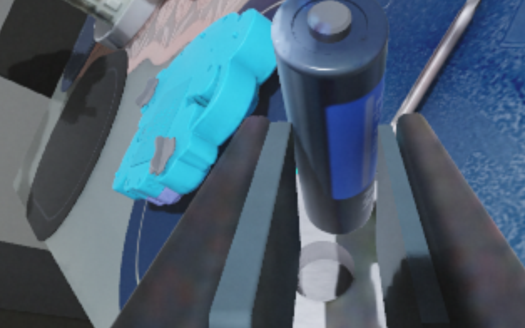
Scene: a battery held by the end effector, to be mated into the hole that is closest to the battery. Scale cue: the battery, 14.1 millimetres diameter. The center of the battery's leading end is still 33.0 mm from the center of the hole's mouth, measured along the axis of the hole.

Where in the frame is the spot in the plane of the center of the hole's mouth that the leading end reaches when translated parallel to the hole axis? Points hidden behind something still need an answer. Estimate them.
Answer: x=342, y=269

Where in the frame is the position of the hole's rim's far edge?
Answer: x=319, y=241

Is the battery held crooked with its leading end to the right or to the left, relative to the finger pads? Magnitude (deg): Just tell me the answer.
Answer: Right, 1°

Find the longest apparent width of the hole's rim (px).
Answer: 66 px

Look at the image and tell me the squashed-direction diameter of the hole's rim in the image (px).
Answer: 60 px

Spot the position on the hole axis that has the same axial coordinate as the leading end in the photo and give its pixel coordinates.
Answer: x=312, y=205

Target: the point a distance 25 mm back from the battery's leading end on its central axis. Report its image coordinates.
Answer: x=335, y=137

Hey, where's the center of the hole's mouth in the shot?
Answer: x=321, y=270

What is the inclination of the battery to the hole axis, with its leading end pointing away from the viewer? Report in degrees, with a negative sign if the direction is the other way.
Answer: +5

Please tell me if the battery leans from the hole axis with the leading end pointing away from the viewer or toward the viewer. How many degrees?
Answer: Away, 5°

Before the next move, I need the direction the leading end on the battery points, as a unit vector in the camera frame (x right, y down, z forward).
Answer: [0.02, 0.40, 0.92]

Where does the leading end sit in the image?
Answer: x=338, y=204

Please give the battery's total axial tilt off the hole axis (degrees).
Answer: 5°
